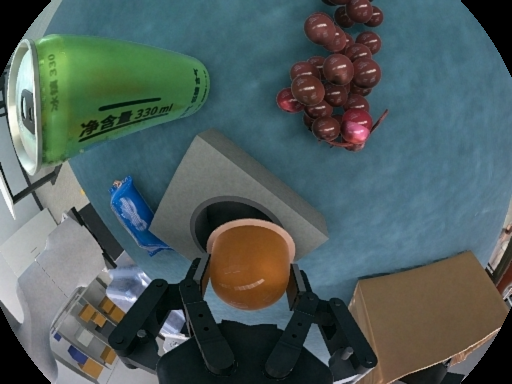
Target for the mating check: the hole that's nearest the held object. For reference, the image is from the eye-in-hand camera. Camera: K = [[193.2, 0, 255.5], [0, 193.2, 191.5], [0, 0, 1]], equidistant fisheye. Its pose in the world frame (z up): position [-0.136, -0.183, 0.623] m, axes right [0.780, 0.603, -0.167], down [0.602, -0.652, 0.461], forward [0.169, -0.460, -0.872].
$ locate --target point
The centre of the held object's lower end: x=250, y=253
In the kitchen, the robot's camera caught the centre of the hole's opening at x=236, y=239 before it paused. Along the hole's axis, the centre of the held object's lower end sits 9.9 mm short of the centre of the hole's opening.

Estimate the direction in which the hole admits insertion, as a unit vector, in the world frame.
[0.00, 0.00, -1.00]
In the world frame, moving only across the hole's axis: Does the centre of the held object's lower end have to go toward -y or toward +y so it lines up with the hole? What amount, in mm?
-y, 5.8 mm
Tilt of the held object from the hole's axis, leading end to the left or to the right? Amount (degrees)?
left, 9°
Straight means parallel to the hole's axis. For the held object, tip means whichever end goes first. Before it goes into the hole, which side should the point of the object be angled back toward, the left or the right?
It should be angled back toward the right.
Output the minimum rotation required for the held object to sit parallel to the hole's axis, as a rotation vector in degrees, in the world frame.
[4, -8, 0]
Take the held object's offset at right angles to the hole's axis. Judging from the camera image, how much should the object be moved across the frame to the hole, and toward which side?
16.8 mm toward the left
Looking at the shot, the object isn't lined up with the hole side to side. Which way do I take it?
Left
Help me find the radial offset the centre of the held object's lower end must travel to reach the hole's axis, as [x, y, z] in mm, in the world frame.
[-15.8, -5.8, 0.0]
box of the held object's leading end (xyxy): [206, 218, 295, 278]
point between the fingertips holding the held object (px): x=249, y=268
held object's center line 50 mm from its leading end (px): x=248, y=301
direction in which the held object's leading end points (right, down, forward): [0.02, -0.49, 0.87]
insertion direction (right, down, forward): [0.17, -0.46, 0.87]
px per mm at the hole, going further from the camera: 0.7
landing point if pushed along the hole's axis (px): x=252, y=245
